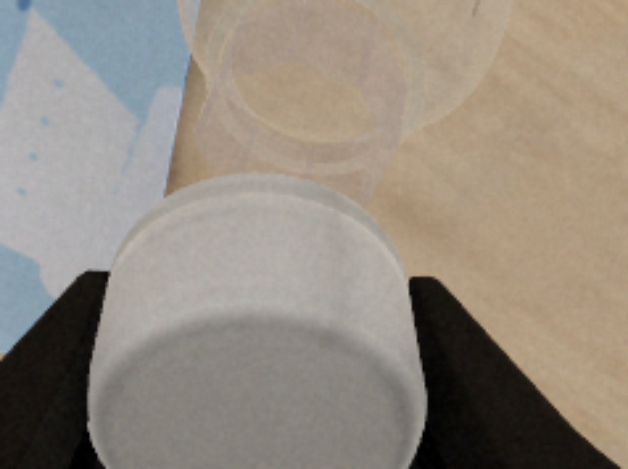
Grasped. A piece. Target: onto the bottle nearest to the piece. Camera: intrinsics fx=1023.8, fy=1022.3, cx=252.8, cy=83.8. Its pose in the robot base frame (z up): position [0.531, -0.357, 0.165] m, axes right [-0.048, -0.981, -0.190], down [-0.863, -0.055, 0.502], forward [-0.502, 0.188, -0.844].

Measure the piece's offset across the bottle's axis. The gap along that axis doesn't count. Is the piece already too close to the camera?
No

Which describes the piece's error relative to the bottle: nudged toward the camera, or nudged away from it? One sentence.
It's nudged away from the camera.

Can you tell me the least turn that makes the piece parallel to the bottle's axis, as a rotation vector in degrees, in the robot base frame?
[-10, 1, 0]

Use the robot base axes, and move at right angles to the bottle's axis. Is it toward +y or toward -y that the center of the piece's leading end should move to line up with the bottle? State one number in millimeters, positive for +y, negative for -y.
-0.1

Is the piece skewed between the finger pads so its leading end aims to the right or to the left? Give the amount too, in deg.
0°

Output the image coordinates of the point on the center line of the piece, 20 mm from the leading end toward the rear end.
(254,422)

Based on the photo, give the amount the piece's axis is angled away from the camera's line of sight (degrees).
42°

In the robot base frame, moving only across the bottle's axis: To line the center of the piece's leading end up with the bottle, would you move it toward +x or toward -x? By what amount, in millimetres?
+x, 2.1 mm

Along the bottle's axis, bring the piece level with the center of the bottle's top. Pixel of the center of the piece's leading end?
(292,154)

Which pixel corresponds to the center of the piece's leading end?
(257,279)

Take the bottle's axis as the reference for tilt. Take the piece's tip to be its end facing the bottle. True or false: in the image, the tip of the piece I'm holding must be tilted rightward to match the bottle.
True

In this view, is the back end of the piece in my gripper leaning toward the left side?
No

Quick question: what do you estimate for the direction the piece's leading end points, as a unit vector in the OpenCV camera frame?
[0.02, -0.51, 0.86]

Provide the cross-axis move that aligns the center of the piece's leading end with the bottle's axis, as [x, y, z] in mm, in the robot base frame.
[2.1, -0.1, 0.0]

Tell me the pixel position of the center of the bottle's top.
(293,141)
